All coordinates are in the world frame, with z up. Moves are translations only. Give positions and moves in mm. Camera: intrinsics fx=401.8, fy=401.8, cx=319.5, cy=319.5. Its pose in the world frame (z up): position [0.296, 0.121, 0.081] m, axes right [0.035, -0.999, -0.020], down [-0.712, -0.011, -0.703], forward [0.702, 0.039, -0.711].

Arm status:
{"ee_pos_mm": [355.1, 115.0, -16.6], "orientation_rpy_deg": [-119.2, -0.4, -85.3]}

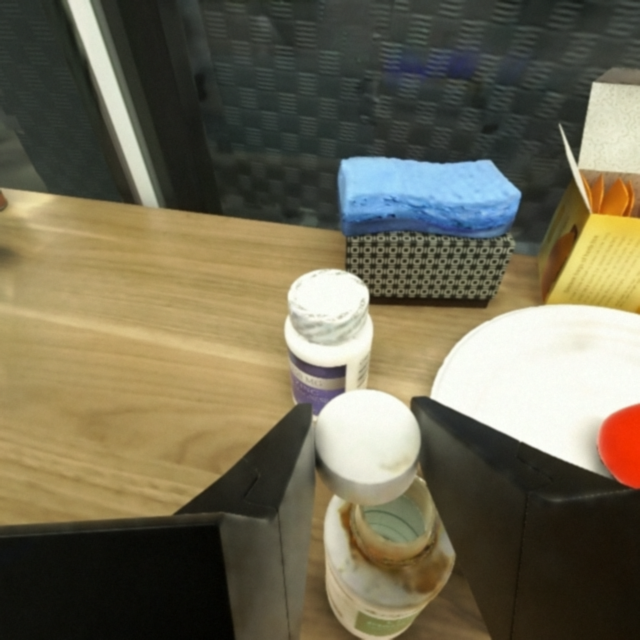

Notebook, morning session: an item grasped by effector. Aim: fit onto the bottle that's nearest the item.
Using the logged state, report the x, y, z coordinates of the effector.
[355.1, 115.0, -16.6]
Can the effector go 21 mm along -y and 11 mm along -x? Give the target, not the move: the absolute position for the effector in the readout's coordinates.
[344.1, 94.0, -16.6]
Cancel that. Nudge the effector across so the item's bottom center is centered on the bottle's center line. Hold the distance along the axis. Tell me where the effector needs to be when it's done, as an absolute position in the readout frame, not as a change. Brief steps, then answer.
Now at [355.1, 115.0, -16.6]
Move by [-6.2, -9.8, 0.0]
x: 355.1 - 6.2 = 348.9
y: 115.0 - 9.8 = 105.2
z: -16.6 + 0.0 = -16.6
Answer: [348.9, 105.2, -16.6]
